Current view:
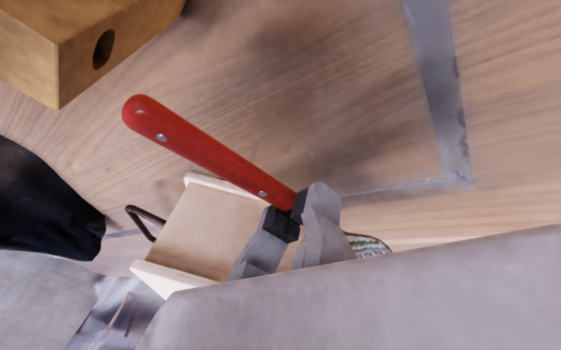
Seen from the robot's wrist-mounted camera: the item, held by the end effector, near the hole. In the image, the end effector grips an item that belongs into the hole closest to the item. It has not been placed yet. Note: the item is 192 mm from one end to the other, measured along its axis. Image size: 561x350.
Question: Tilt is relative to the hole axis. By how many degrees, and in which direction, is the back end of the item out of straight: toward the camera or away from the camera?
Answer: 4°, away from the camera

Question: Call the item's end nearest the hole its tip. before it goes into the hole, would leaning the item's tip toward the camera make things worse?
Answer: yes

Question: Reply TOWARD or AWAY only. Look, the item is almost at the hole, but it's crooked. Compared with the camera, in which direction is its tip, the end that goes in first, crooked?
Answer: TOWARD

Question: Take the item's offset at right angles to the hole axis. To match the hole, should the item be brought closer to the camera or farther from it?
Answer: Farther

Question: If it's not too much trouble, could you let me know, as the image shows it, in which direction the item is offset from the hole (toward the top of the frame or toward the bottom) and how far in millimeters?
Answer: Toward the bottom of the frame, 12.5 mm

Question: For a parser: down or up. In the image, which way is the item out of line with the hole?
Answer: down

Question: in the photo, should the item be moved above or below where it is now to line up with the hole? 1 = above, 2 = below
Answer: 1
